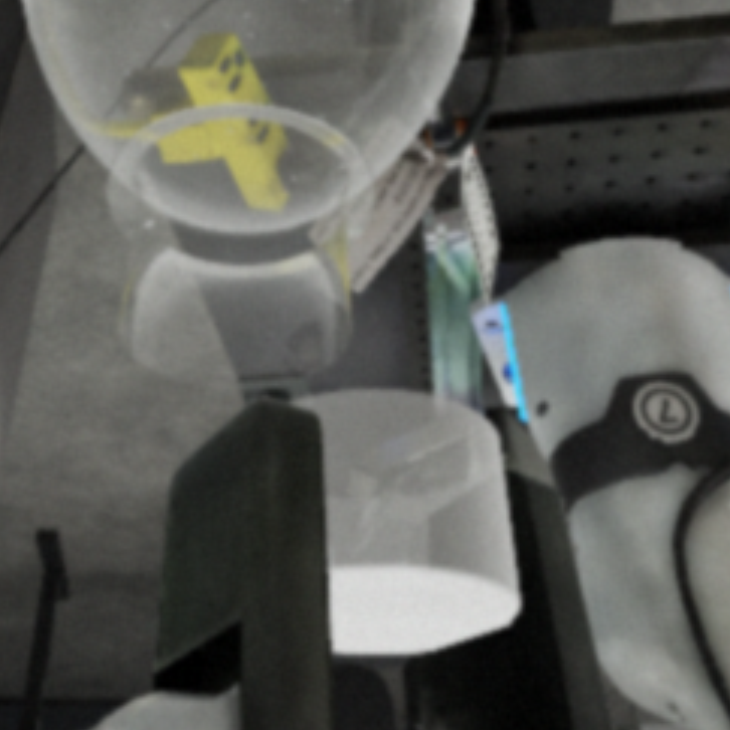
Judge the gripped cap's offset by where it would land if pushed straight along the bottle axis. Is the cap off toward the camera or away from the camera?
away from the camera

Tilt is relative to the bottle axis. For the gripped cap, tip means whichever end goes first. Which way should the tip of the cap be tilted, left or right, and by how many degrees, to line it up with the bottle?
Left, 2 degrees

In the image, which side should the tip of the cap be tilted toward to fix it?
Left

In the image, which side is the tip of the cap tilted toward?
Right

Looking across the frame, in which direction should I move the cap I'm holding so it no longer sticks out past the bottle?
To the left.
